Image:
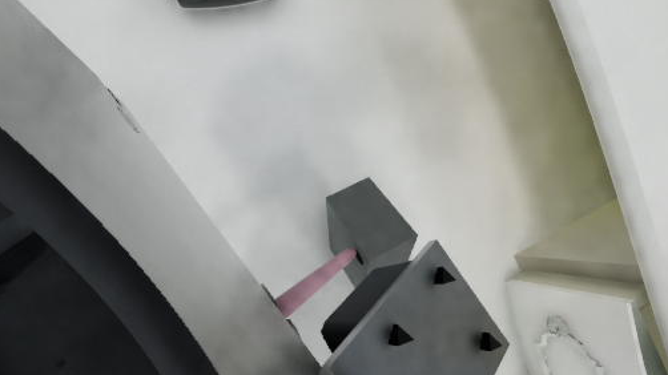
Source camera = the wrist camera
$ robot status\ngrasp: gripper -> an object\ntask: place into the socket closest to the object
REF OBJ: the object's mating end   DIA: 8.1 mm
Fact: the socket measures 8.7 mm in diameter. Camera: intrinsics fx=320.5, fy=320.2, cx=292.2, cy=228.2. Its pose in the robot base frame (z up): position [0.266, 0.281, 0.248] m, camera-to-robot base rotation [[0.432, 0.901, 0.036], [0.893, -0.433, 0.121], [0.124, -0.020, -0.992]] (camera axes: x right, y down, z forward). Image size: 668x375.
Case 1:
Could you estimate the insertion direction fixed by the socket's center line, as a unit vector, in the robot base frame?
[0.00, 1.00, 0.00]
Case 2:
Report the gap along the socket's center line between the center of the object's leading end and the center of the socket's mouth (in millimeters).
1.2
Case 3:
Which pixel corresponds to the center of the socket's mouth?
(358, 257)
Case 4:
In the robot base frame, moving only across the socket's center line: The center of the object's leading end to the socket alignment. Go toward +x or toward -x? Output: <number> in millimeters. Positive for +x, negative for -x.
4.6
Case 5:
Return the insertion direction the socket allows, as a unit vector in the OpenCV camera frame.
[0.89, -0.43, 0.12]
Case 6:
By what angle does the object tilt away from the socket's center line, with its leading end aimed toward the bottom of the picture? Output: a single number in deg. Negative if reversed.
-11.0
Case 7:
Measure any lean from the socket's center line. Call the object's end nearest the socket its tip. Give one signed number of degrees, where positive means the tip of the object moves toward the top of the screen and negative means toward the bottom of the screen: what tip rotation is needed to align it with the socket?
-11.0
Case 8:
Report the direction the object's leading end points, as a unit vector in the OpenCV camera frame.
[0.79, -0.59, 0.16]
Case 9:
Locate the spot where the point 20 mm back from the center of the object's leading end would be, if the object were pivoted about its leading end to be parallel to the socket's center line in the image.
(318, 268)
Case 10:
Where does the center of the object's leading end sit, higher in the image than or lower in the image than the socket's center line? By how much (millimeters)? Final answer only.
3.9 mm higher
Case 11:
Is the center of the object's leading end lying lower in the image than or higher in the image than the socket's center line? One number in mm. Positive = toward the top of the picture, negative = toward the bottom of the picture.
3.9
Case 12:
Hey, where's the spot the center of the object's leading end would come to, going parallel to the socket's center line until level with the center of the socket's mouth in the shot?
(356, 249)
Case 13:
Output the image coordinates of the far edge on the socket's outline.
(356, 257)
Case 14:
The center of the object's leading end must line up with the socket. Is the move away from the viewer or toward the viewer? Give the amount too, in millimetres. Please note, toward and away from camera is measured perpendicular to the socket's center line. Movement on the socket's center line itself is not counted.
Hard to tell from this view: somewhere between 2.0 mm toward and 9.0 mm away. I'd look again from closer, or from another side.
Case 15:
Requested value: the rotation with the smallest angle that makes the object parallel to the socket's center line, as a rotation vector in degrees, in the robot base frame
[3, 0, -11]
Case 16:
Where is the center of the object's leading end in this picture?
(354, 250)
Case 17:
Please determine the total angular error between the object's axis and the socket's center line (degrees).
11.1
